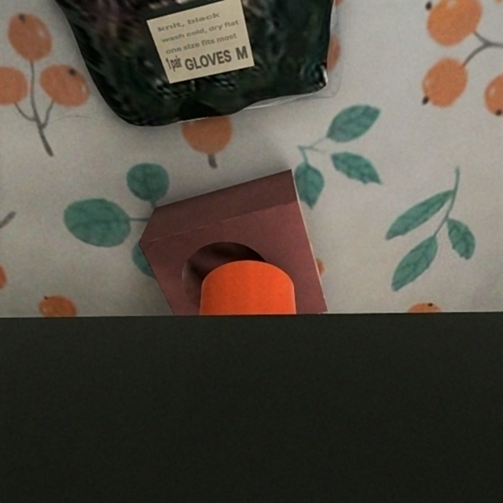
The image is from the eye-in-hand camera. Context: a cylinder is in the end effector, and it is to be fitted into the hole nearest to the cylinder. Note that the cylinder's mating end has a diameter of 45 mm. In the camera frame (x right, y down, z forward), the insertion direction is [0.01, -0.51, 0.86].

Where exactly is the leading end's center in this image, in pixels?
(248, 289)
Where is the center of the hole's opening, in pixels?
(227, 281)
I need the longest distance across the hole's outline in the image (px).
90
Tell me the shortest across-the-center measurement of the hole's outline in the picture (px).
75
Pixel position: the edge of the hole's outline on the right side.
(273, 284)
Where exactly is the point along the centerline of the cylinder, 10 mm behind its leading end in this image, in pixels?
(248, 306)
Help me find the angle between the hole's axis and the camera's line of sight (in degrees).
35
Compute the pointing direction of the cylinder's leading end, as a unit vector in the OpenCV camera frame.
[0.00, -0.76, 0.65]
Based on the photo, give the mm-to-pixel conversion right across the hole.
2.0
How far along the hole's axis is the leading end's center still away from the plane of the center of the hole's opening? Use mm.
9.1 mm
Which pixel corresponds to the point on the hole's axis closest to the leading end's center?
(226, 292)
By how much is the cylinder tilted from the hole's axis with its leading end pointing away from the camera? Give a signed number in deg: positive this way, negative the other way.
-18
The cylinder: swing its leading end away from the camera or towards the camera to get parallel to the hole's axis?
away
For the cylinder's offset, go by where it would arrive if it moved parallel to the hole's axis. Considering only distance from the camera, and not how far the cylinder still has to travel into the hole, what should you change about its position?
Move it farther from the camera
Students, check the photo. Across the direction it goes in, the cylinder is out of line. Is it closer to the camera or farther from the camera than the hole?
Closer
